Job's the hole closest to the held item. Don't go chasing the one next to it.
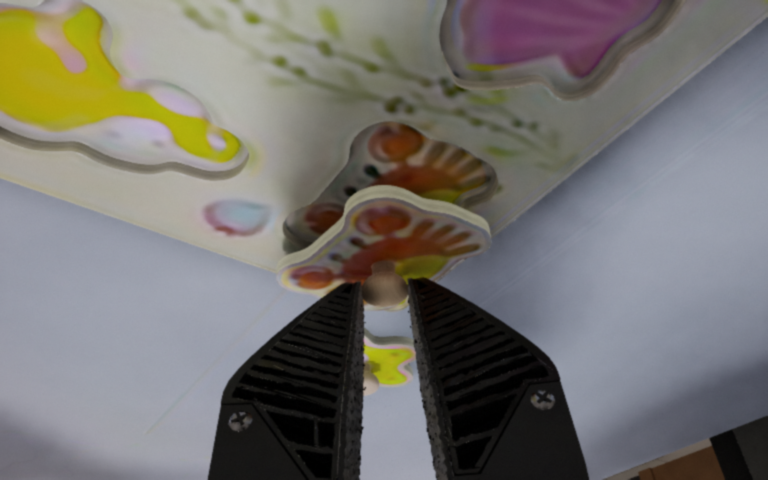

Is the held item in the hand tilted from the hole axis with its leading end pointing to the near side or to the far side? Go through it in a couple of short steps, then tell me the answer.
If it were straight, the held item would be seen about 52° from end-on
It's seen about 59° from end-on
Its rear end leans 59 - 52 = 7° to the far side, so its leading end points to the near side
Answer: near side

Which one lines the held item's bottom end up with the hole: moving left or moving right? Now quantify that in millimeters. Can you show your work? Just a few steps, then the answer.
Leading end at (378, 251), hole at (385, 208)
Gap along the axis ≈ 9.7 mm
Pushed straight in, it lands at (377, 225)
Its miss has a component of 9.5 px left
Scale that way ≈ 3.41 px/mm
Offset = 9.5 / 3.41 = 2.8 mm
Answer: 2.8 mm right

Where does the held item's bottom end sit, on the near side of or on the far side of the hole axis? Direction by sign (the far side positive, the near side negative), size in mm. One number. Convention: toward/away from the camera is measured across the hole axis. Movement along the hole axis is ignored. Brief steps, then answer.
Leading end at (378, 251), hole at (385, 208)
Gap along the axis ≈ 9.7 mm
Pushed straight in, it lands at (377, 225)
Its miss has a component of 16.4 px to the far side
Scale that way ≈ 2.26 px/mm
Offset = 16.4 / 2.26 = 7.3 mm
Answer: 7.3

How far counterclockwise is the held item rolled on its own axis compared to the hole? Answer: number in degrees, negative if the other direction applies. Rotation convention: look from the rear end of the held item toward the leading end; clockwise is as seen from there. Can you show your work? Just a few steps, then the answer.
Across its leading end, its midline runs from (313, 229) to (435, 270)
Matched to the hole, that would run from (313, 229) to (435, 270)
So it's rolled about 0°
Answer: 0
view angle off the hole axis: 48°
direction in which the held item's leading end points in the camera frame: [-0.05, -0.85, 0.52]
